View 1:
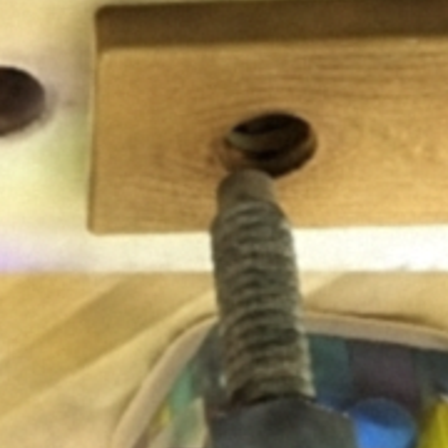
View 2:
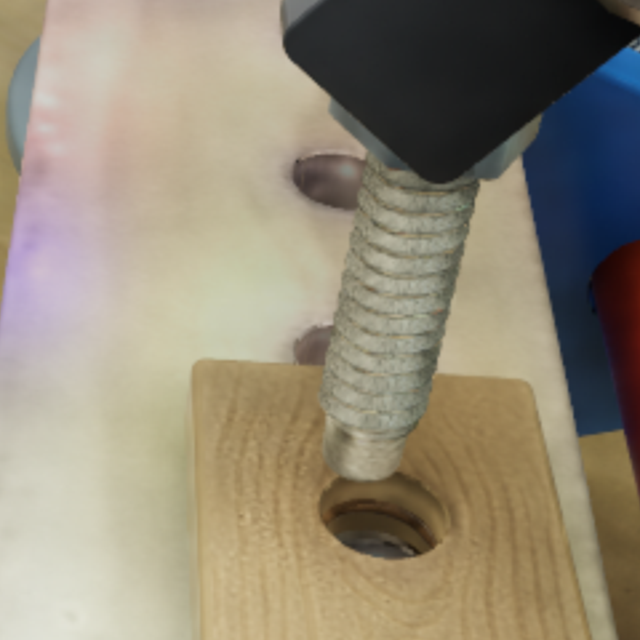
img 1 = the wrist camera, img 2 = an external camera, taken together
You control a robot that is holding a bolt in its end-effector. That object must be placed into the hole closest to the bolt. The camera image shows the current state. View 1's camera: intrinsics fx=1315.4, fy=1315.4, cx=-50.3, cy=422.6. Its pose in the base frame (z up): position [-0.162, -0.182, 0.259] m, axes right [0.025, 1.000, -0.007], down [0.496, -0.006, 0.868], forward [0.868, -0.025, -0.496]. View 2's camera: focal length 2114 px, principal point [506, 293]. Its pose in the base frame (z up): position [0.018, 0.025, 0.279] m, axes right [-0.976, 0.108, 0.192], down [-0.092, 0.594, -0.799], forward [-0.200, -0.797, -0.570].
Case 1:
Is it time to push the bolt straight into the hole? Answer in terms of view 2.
No. Shift the bolt 3.7 mm to the right and 2.6 mm nearer to the camera. Then guide it straight in.
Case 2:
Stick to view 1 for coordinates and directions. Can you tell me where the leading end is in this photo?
[244, 186]
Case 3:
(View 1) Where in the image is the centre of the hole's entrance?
[268, 148]
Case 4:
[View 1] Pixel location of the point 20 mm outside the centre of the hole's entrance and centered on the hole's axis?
[284, 260]
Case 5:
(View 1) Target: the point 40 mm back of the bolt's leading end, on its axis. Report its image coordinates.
[272, 425]
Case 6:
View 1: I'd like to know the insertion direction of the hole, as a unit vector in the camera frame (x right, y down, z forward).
[0.01, -0.87, 0.50]
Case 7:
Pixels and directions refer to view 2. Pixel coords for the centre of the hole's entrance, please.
[384, 513]
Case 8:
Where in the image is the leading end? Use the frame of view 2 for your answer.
[359, 459]
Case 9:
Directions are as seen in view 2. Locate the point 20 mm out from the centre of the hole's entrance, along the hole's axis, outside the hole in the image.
[415, 366]
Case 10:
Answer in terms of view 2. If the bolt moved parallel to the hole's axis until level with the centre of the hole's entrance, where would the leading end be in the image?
[353, 490]
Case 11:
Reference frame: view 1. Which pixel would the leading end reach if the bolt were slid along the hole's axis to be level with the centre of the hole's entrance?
[241, 163]
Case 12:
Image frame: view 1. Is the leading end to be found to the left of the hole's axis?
yes
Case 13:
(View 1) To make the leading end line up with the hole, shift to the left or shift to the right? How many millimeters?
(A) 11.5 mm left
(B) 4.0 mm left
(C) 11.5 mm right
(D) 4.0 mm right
D
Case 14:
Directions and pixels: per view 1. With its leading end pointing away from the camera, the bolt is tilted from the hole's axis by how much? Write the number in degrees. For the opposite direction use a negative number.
1
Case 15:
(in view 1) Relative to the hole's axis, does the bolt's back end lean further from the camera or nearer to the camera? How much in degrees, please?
nearer, 1 degree
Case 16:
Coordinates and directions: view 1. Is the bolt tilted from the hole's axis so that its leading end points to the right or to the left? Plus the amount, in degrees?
right, 1 degree
